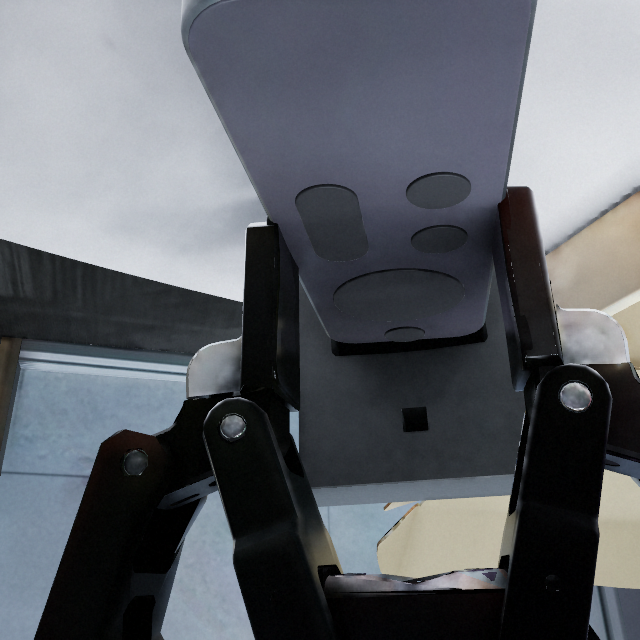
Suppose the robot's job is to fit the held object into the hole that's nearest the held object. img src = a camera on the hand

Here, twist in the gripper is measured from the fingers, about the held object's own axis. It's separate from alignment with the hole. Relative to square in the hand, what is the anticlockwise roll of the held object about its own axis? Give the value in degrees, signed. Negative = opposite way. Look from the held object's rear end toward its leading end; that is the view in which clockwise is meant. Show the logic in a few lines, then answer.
Across its leading end, its midline runs from (344, 333) to (467, 325)
Square in the fingers, that would run from (344, 335) to (467, 323)
So it's rolled about 2° clockwise
Answer: -2
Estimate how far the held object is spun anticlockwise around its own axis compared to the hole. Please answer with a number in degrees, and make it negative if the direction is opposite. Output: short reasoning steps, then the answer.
Across its leading end, its midline runs from (344, 333) to (467, 325)
Matched to the hole, that would run from (344, 335) to (467, 323)
So it's rolled about 2° clockwise
Answer: -2
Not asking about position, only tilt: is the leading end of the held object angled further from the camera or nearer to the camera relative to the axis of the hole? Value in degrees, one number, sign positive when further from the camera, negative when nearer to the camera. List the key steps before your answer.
If it were straight, the held object would be seen about 25° from end-on
It's seen about 20° from end-on
Its rear end leans 25 - 20 = 5° nearer to the camera, so its leading end points further from the camera
Answer: 5
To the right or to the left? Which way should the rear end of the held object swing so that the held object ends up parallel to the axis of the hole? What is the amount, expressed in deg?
0°
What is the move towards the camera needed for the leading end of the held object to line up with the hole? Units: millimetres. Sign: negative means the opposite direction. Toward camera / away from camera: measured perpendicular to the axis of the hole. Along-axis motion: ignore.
0.7
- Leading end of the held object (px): (405, 329)
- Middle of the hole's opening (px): (407, 336)
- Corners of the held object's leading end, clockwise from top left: (344, 321), (466, 312), (469, 337), (345, 345)
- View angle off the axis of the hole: 25°
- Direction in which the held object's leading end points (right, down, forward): [0.17, 0.35, 0.92]
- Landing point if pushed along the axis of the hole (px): (406, 334)
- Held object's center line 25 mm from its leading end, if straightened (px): (398, 291)
